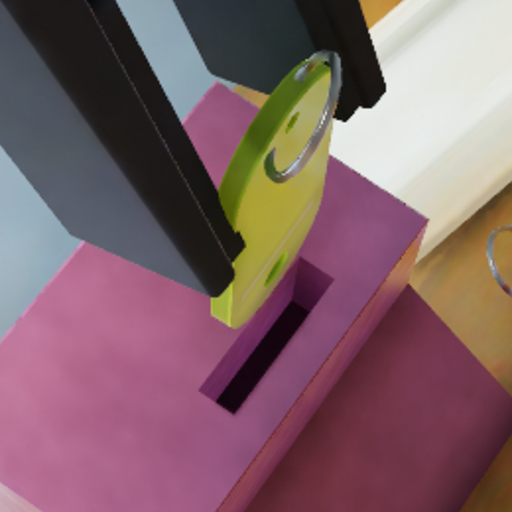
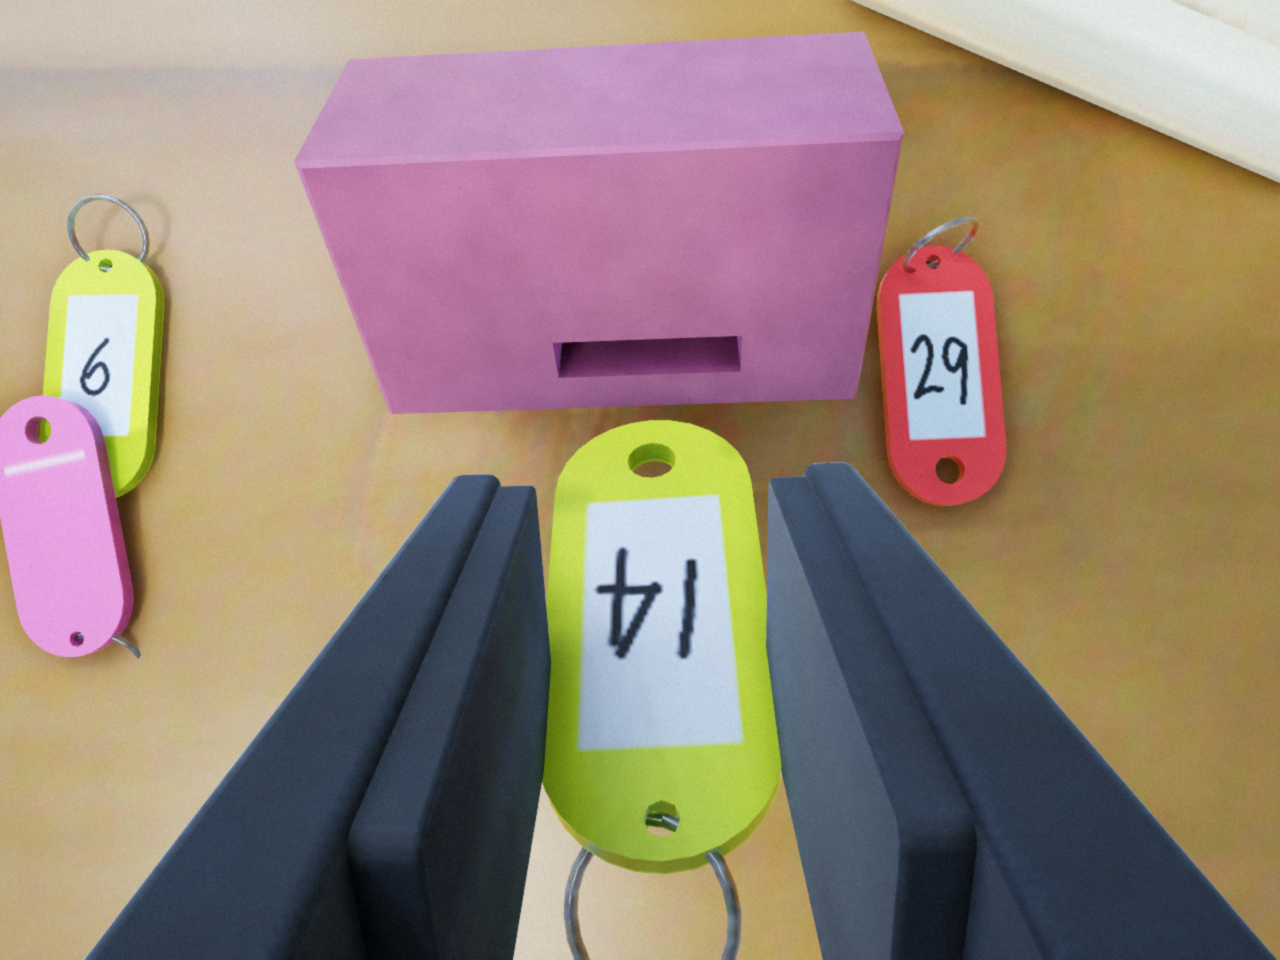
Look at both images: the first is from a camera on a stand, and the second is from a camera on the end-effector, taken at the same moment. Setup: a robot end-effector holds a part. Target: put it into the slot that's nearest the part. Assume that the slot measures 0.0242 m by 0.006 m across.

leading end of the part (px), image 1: [264, 283]
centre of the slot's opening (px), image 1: [267, 333]
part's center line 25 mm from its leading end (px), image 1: [272, 200]
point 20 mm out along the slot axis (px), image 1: [276, 281]
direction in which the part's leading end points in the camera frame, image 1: [-0.14, 0.45, 0.88]
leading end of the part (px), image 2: [651, 429]
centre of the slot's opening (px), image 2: [647, 357]
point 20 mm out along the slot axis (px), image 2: [647, 471]
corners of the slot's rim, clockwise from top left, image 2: [552, 342], [742, 335], [740, 371], [558, 377]
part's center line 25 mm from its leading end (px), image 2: [656, 606]
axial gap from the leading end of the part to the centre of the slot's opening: 15 mm
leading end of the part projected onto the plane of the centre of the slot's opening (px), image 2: [651, 345]
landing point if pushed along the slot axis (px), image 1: [258, 323]
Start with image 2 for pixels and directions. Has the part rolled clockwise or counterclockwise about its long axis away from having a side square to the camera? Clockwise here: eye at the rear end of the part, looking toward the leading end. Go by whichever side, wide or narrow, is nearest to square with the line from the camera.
counterclockwise
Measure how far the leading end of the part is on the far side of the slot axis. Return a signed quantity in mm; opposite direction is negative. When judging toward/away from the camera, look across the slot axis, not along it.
-2
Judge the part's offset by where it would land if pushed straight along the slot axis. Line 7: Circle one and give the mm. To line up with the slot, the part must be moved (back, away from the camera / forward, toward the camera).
Back, away from the camera, 2 mm
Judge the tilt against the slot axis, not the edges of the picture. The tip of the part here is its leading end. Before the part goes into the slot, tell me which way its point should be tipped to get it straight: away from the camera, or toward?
Toward
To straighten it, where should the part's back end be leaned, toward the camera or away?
It should be leaned away from the camera.
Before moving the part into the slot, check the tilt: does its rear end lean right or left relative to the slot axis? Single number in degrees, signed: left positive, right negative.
-1
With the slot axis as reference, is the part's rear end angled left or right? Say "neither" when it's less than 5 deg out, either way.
neither
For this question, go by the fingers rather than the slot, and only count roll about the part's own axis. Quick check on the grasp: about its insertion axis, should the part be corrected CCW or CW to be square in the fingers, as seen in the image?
CW
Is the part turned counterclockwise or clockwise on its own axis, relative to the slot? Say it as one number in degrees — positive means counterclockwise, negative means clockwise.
2
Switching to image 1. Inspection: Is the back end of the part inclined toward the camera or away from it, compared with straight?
The back end is inclined 2° away from the camera.
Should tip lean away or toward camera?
away
